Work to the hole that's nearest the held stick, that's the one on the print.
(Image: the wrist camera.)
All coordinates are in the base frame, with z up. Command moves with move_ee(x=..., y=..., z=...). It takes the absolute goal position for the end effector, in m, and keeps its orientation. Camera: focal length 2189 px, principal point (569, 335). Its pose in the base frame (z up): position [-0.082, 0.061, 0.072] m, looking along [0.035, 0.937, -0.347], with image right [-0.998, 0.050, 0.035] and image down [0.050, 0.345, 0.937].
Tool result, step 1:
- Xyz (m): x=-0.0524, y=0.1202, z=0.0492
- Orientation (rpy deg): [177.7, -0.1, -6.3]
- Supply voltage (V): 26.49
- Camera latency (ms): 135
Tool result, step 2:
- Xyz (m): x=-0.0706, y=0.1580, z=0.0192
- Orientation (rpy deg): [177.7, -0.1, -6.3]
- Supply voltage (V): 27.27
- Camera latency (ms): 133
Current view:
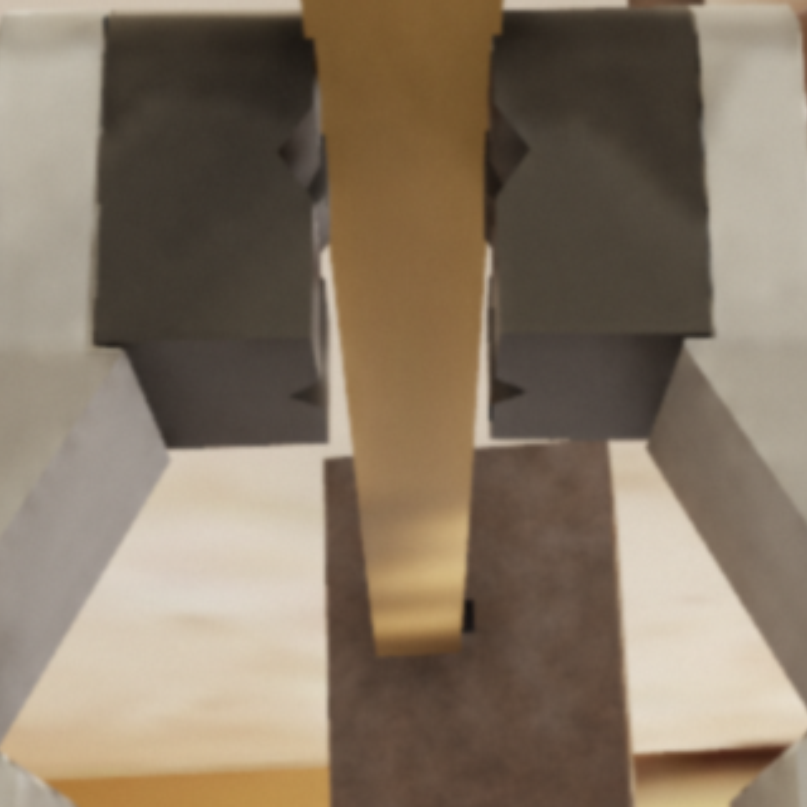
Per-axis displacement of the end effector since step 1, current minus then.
x=-0.0182, y=0.0378, z=-0.0300
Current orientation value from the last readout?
[177.7, -0.1, -6.3]
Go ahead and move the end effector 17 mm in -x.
move_ee(x=-0.0876, y=0.1580, z=0.0192)
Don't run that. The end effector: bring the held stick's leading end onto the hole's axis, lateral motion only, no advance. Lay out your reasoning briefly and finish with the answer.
Now at x=-0.0706, y=0.1580, z=0.0192
Move by x=-0.0005, y=0.0000, z=-0.0044
x: -0.0706 - 0.0005 = -0.0711
y: 0.1580 + 0.0000 = 0.1580
z: 0.0192 - 0.0044 = 0.0148
Final answer: move_ee(x=-0.0711, y=0.1580, z=0.0148)
